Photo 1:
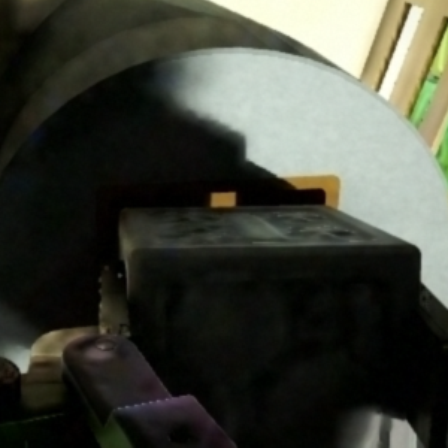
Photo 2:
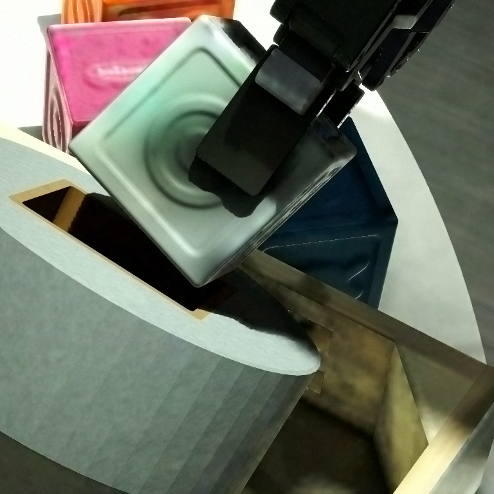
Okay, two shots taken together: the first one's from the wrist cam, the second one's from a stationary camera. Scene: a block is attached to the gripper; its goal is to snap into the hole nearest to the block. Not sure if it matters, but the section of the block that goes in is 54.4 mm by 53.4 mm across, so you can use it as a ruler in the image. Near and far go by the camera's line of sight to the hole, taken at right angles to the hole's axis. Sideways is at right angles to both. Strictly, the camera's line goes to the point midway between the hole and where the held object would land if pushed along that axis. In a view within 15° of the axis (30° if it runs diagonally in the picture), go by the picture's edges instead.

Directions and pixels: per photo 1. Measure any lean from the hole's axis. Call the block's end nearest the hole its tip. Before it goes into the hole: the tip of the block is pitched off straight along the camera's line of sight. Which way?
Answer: Away from the lens

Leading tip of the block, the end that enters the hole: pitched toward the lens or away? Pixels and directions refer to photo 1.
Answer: Away

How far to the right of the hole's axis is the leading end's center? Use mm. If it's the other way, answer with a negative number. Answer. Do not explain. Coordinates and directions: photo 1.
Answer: +0.4

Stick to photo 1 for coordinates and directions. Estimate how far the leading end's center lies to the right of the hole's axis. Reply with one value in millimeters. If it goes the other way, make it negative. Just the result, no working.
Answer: +0.4

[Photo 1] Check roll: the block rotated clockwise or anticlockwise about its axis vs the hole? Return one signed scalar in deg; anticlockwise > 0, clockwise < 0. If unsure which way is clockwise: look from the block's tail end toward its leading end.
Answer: -1.5

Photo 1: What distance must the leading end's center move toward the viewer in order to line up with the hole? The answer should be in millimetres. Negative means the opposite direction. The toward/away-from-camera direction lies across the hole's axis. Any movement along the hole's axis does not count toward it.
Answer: -0.5

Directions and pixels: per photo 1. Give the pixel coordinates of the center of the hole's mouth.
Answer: [215, 290]

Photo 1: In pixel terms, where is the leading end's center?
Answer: [224, 311]

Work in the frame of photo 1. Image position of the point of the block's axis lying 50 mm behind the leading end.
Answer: [270, 387]

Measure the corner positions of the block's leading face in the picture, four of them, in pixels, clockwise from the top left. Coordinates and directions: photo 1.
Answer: [118, 207], [331, 204], [328, 412], [121, 415]

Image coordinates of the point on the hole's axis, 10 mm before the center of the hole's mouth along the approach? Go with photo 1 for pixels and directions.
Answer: [222, 310]

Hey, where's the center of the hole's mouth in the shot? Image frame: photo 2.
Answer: [128, 245]

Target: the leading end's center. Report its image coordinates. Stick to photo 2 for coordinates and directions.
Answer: [150, 212]

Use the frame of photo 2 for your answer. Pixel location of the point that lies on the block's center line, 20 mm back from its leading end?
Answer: [200, 165]

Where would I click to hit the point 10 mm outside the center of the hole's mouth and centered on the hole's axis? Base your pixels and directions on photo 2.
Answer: [146, 216]

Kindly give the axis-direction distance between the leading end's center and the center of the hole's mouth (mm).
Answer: 11.8 mm

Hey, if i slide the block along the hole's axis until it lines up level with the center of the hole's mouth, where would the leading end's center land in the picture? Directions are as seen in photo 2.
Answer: [130, 246]

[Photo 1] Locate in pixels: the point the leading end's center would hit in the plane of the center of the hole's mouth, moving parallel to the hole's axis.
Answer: [216, 288]
